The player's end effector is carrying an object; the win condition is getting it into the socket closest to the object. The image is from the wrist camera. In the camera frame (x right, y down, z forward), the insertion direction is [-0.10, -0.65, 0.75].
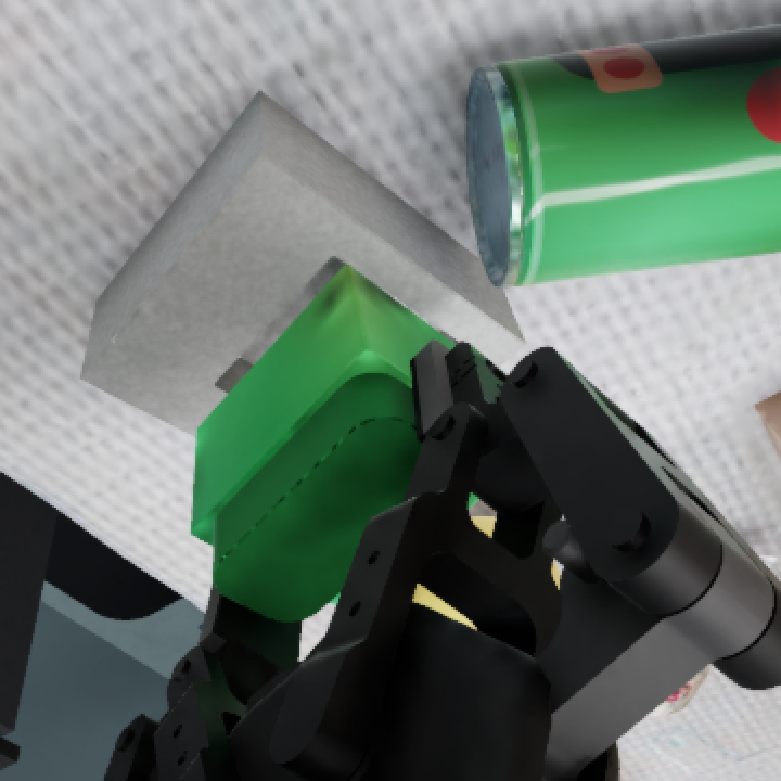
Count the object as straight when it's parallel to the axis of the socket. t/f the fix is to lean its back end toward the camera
false
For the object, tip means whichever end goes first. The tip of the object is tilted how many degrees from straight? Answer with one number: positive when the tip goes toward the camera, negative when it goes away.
-6°
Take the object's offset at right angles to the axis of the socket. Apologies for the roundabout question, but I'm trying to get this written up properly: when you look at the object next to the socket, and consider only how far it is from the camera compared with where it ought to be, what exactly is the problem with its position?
It's too close to the camera
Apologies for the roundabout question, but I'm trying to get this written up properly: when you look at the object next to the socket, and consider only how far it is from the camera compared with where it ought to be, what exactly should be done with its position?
Move it farther from the camera
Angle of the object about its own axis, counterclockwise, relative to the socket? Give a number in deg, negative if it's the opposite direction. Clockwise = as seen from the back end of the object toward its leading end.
-1
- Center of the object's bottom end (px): [358, 411]
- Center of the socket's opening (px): [344, 369]
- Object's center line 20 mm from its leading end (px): [367, 457]
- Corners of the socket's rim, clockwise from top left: [333, 254], [475, 353], [354, 463], [212, 385]
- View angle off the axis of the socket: 39 degrees
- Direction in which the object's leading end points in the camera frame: [-0.11, -0.57, 0.82]
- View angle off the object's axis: 36 degrees
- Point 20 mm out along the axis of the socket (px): [350, 407]
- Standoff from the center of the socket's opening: 55.3 mm
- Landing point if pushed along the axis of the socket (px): [339, 296]
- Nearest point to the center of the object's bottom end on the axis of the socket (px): [363, 486]
